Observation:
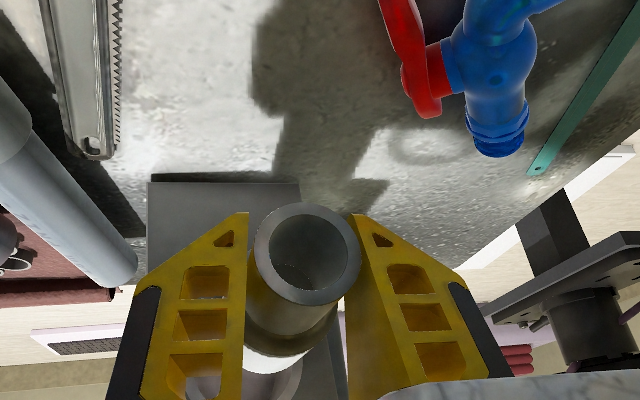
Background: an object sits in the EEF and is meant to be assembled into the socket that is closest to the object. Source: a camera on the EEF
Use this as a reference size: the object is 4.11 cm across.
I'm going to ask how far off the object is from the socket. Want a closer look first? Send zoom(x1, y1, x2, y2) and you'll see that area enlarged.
zoom(120, 130, 390, 400)
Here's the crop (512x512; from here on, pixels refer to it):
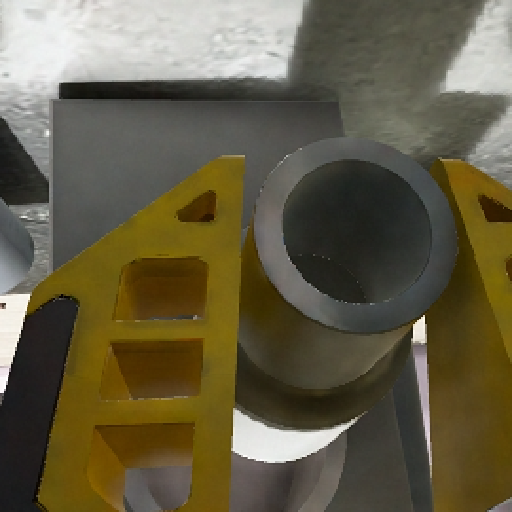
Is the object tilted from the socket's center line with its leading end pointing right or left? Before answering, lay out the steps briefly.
Leading end at [276, 367]
50 mm back along its center line: [315, 301]
If it were straight, that would be at [331, 294]
The difference has a component of 15.2 px left
At about 5.41 px/mm, that's 15.2 / 5.41 = 2.8 mm
Its back end leans asin(2.8 / 50) = 3° that way, so its leading end points right
Answer: Right
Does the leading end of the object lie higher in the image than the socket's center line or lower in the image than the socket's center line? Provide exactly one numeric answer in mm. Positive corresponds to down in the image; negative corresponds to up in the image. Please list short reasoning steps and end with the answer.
Leading end at [276, 367], socket at [235, 434]
Gap along the axis ≈ 2.1 mm
Pushed straight in, it lands at [275, 369]
Its miss has a component of 68.1 px up in the image
Scale that way ≈ 4.52 px/mm
Offset = 68.1 / 4.52 = 15.1 mm
Answer: -15.1
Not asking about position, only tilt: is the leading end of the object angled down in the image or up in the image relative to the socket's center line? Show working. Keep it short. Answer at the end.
Leading end at [276, 367]
50 mm back along its center line: [315, 301]
If it were straight, that would be at [331, 294]
The difference has a component of 8.2 px down in the image
At about 5.31 px/mm, that's 8.2 / 5.31 = 1.5 mm
Its back end leans asin(1.5 / 50) = 2° that way, so its leading end points up in the image
Answer: Up
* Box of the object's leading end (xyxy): [185, 281, 363, 462]
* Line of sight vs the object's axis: 15°
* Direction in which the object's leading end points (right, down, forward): [-0.24, 0.48, 0.84]
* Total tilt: 4°
